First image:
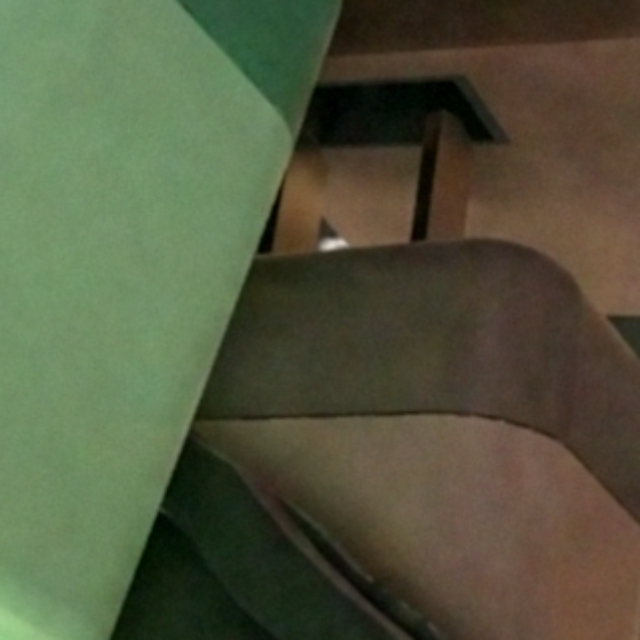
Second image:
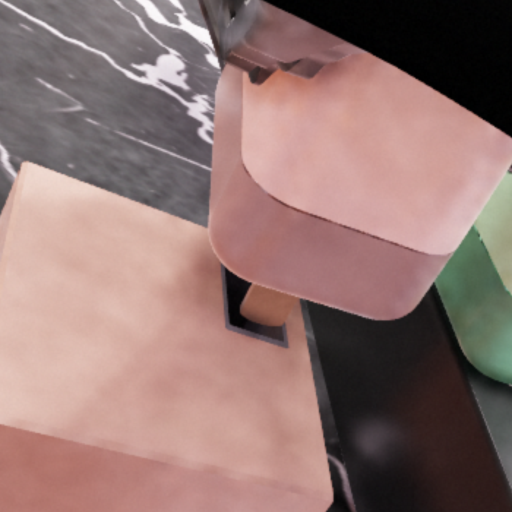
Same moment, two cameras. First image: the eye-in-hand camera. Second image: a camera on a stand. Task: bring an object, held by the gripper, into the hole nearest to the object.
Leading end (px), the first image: (377, 131)
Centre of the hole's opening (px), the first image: (383, 114)
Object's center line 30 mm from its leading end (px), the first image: (320, 501)
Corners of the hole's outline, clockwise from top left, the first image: (274, 88), (453, 79), (495, 140), (320, 145)
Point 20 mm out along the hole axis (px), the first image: (312, 340)
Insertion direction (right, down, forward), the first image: [0.29, -0.83, 0.47]
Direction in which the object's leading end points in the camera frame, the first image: [0.16, -0.86, 0.48]
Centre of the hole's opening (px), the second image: (253, 297)
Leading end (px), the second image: (258, 289)
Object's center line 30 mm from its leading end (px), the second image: (350, 121)
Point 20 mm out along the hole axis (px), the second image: (319, 187)
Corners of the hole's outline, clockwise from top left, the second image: (223, 256), (274, 274), (284, 342), (229, 324)
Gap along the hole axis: 0.16 cm
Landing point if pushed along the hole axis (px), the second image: (253, 298)
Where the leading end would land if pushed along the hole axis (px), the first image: (383, 113)

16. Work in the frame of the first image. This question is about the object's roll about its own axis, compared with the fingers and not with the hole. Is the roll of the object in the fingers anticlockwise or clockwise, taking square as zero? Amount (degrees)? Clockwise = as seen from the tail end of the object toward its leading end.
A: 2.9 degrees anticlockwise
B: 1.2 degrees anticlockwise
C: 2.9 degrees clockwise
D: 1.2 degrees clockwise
C

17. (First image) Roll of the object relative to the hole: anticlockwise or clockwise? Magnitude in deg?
Clockwise, 1.6 degrees

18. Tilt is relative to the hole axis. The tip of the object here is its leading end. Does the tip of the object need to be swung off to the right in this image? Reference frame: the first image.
Yes.

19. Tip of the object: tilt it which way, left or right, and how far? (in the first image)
7.6° to the right
